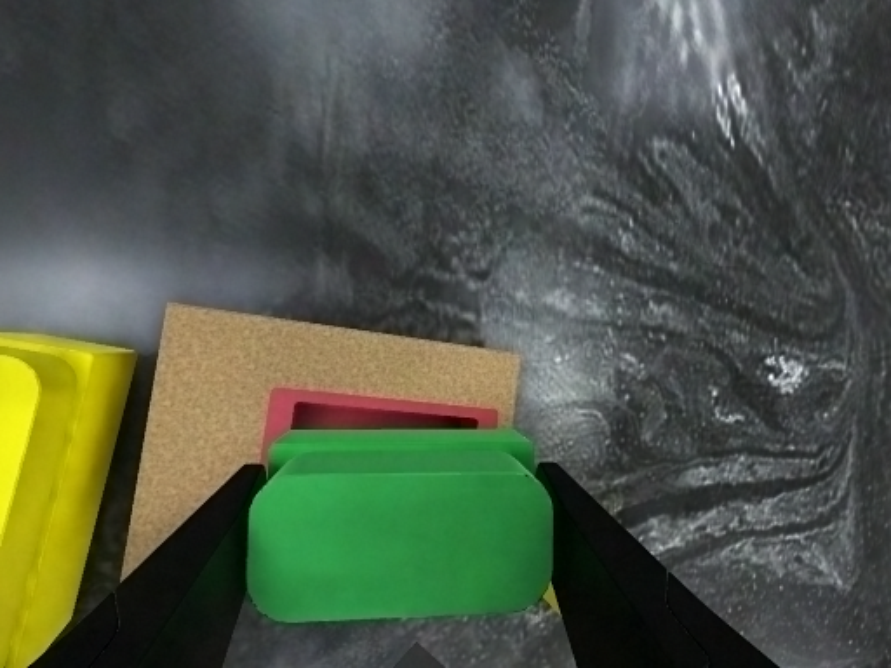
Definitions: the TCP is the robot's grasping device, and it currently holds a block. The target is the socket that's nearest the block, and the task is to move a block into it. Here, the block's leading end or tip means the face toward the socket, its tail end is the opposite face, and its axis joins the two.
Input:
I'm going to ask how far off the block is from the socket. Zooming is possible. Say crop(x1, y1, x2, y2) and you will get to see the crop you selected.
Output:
crop(130, 160, 570, 600)
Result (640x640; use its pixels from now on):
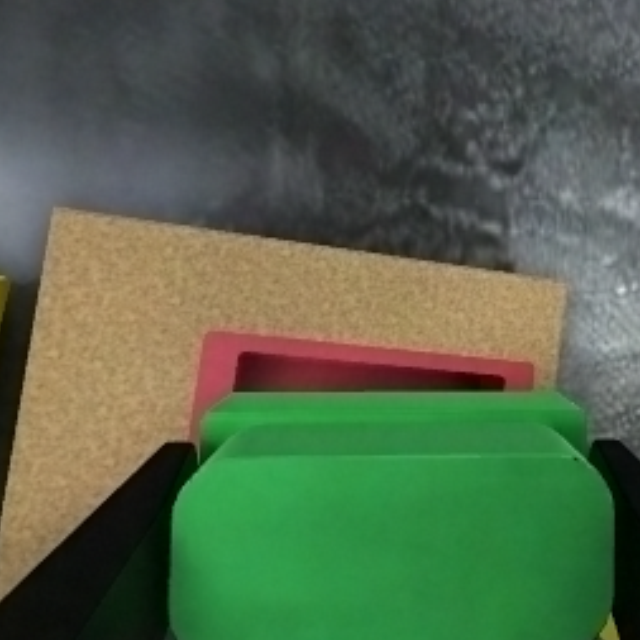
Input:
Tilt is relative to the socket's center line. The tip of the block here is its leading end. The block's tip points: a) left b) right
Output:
b
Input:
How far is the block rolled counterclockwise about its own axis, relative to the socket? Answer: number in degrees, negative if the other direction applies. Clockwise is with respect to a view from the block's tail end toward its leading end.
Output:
+7
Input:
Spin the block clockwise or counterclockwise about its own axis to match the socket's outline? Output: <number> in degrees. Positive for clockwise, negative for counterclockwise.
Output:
+7
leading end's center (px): (397, 474)
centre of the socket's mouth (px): (371, 433)
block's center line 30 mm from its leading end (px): (398, 536)
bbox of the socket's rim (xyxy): [216, 350, 506, 507]
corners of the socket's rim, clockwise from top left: (238, 350), (506, 375), (489, 507), (216, 500)
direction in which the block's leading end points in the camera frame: [-0.10, 0.03, 0.99]
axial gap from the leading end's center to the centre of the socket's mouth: 32 mm
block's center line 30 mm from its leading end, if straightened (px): (441, 536)
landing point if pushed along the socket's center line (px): (367, 433)
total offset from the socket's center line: 1 mm
